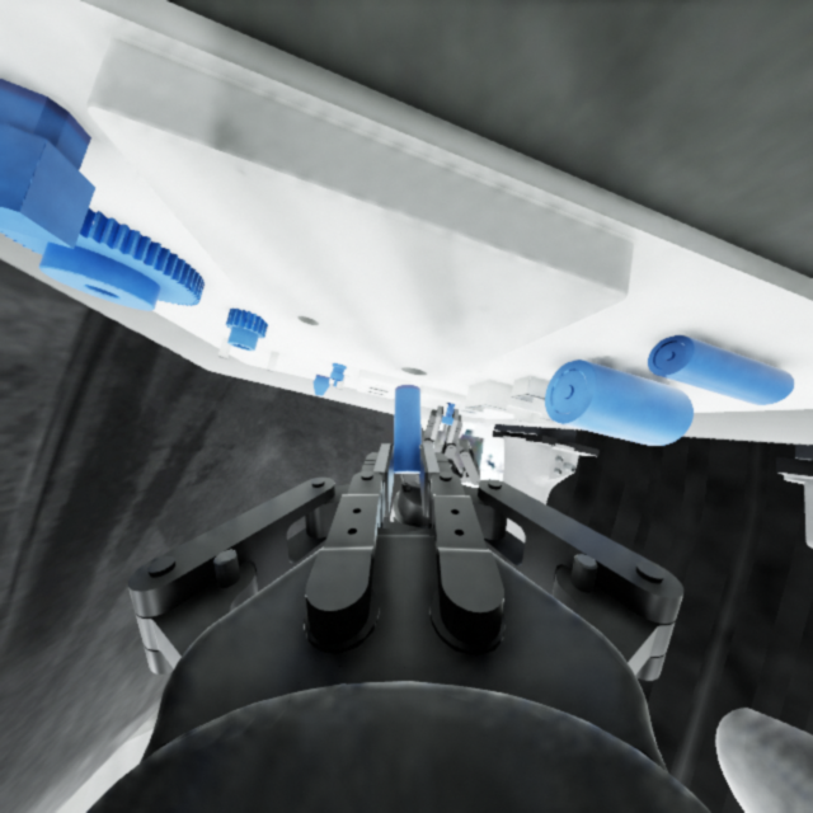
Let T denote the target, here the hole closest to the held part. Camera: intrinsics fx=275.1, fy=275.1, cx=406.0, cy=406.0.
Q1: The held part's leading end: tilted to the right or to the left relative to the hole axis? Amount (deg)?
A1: left, 10.8°
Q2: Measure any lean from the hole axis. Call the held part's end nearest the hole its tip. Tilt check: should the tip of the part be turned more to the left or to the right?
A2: right
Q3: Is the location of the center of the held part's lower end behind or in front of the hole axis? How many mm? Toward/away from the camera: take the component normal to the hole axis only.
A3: Can't tell exactly from this view: probably between 12.0 mm in front and 3.0 mm behind. A closer look or another angle would help.
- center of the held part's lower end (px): (407,389)
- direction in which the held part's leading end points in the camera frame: [0.00, -0.95, 0.30]
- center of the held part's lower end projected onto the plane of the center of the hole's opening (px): (411,370)
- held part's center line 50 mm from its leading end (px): (407,472)
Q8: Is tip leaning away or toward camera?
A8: away
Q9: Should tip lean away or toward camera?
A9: toward
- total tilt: 16.0°
